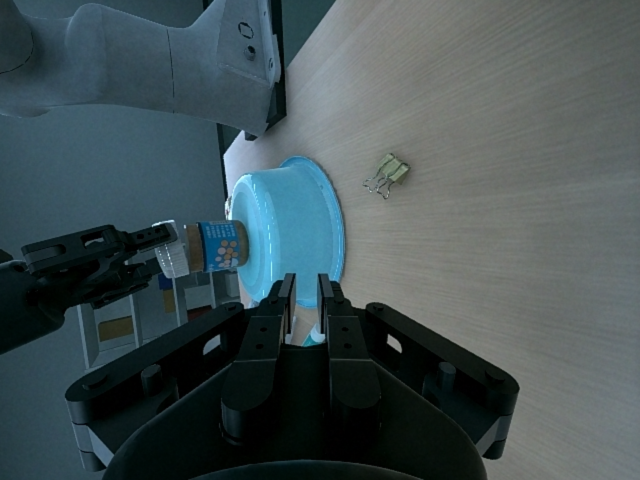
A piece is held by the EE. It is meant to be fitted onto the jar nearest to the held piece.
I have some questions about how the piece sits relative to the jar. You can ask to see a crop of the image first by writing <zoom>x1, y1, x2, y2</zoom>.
<zoom>110, 180, 220, 290</zoom>
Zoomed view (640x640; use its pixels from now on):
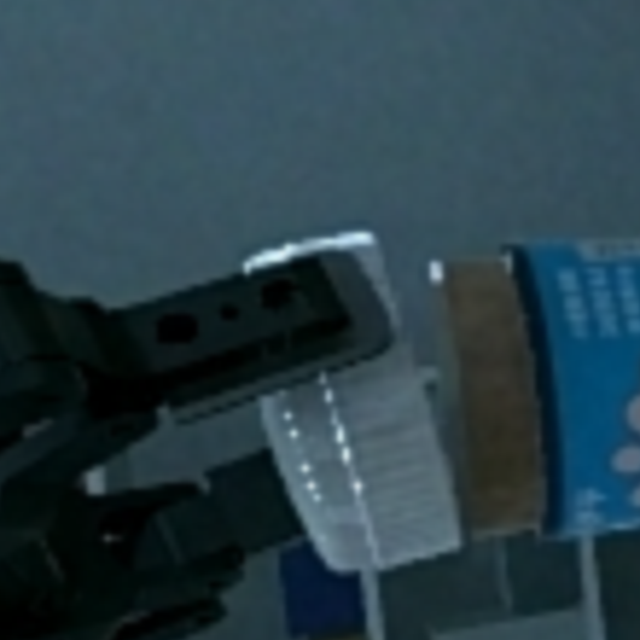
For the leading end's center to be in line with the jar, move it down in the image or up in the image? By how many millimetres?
3 mm down
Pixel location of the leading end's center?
(417, 391)
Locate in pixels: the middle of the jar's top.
(451, 400)
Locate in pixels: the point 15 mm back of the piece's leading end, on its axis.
(336, 409)
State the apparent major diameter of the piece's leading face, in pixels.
327
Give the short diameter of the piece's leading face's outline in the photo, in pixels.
16
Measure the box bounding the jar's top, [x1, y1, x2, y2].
[431, 259, 471, 538]
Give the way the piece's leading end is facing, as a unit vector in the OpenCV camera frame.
[0.81, -0.24, 0.54]
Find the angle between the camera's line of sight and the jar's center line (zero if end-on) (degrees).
86
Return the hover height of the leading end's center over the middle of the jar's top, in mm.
6
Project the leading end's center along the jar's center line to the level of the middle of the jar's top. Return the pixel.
(451, 387)
